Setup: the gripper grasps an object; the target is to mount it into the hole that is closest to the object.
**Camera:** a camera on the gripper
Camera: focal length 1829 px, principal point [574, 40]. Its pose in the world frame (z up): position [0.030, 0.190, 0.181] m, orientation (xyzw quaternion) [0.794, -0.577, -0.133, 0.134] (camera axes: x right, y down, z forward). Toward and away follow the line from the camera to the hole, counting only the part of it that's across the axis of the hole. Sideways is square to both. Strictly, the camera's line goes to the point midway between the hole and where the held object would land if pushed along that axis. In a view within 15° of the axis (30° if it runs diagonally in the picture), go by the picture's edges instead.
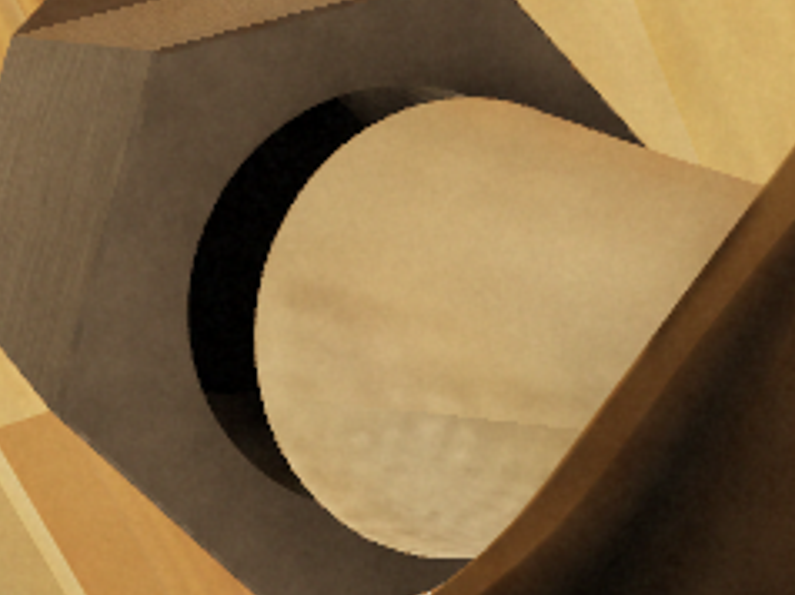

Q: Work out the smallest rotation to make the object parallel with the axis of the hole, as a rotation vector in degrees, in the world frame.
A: [-4, -5, 0]

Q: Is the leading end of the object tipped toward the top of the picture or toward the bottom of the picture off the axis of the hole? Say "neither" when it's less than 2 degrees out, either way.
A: Down

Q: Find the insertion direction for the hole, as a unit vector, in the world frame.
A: [-0.44, 0.35, -0.82]

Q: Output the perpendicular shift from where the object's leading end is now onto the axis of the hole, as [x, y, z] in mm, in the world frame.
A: [0.0, 0.3, 0.1]

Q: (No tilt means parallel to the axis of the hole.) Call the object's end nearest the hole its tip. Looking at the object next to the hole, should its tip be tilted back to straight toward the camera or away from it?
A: Its tip should be tilted back away from the camera.
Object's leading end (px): [465, 324]
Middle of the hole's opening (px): [399, 298]
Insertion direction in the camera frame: [-0.42, -0.02, 0.91]
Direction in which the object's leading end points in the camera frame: [-0.50, 0.06, 0.87]
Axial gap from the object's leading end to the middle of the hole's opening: 9.8 mm
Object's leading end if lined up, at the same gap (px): [460, 324]
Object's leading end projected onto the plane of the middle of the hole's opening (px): [405, 298]
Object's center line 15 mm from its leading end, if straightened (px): [582, 374]
